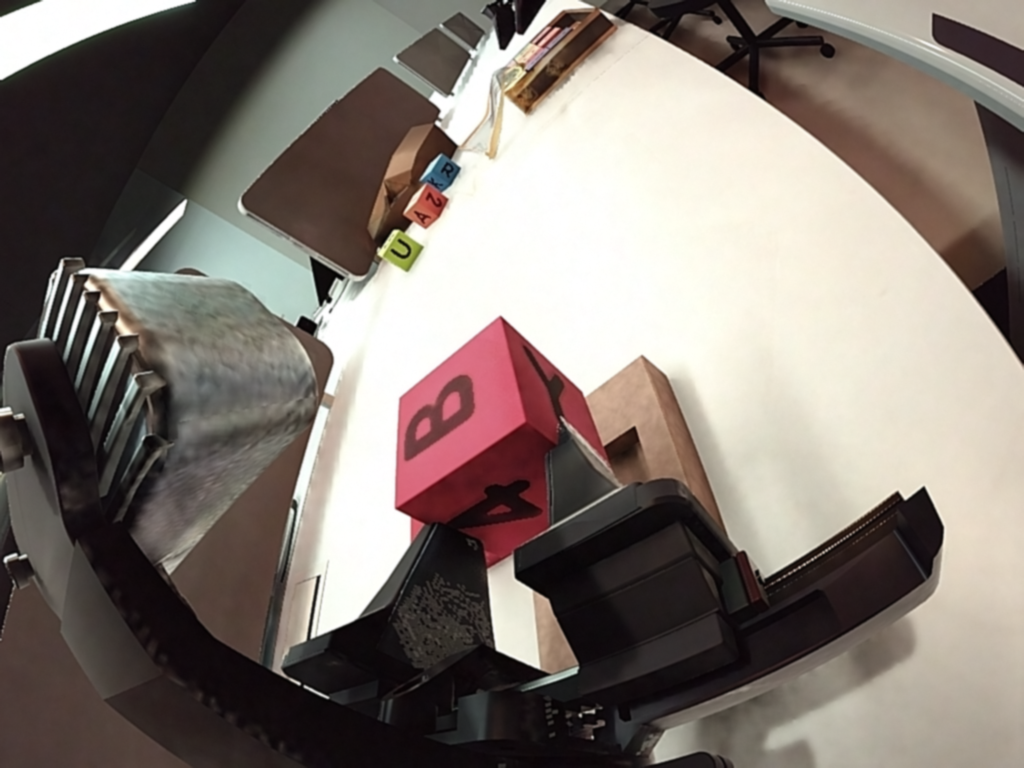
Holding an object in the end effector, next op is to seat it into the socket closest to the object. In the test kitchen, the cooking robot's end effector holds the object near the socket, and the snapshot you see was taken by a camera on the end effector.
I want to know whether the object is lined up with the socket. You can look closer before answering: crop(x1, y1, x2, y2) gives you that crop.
crop(340, 260, 760, 680)
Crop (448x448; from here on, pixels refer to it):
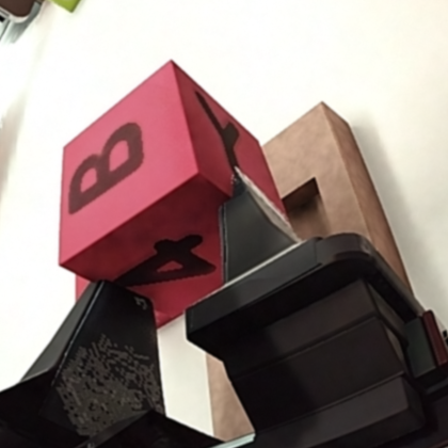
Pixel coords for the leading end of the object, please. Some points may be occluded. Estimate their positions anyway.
(218, 227)
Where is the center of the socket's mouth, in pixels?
(275, 265)
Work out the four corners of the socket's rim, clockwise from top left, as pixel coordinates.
(217, 239), (315, 175), (351, 299), (232, 353)
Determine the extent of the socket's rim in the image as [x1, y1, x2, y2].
[217, 175, 351, 353]
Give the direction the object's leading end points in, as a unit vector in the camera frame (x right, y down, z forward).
[0.64, 0.52, 0.57]
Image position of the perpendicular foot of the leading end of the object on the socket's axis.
(212, 238)
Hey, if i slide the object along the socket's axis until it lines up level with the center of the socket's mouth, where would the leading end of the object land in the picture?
(280, 255)
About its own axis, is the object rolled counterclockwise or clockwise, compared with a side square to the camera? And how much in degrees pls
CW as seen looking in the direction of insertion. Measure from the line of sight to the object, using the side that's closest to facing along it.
clockwise, 33°
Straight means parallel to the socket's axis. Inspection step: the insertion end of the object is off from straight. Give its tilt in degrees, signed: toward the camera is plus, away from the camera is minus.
-5°
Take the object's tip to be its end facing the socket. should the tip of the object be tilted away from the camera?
no
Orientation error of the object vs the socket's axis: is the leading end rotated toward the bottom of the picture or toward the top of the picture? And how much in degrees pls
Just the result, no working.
down, 6°
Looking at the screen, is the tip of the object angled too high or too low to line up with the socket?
Too low
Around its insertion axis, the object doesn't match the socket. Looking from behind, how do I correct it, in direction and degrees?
Clockwise by 6°
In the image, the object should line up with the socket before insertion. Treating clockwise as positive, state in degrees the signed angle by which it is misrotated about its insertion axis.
-6°
